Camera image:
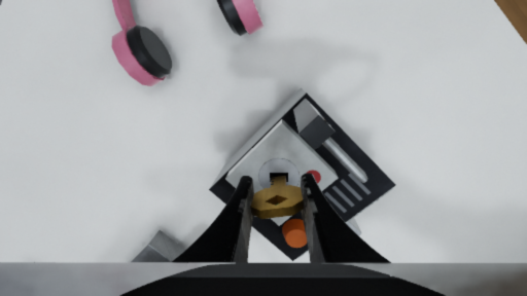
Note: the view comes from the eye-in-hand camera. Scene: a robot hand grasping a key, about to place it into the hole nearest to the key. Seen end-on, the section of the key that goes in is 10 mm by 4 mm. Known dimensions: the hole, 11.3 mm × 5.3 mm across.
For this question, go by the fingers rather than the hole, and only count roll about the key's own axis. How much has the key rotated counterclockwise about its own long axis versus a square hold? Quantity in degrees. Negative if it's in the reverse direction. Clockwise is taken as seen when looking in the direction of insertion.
8
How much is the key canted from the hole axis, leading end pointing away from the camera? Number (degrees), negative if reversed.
6
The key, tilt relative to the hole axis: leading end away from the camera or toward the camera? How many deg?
Away, 6°
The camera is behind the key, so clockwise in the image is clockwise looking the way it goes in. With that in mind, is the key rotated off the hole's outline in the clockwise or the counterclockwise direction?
It's rotated off in the counterclockwise direction.
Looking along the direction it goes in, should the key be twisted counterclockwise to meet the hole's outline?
No.
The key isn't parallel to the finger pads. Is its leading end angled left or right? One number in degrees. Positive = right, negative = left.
2
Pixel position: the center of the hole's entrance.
(279, 177)
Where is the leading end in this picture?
(279, 177)
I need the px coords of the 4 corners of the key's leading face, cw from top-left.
(272, 176), (284, 174), (285, 178), (273, 180)
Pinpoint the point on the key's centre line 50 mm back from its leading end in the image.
(276, 209)
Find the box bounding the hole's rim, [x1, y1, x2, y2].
[270, 173, 287, 181]
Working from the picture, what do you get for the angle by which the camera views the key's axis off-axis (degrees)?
19°
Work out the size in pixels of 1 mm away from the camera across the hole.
1.3
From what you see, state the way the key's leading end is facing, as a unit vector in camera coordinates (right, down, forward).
[0.09, -0.21, 0.97]
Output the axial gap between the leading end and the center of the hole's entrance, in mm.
0 mm
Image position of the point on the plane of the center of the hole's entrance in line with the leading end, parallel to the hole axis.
(279, 177)
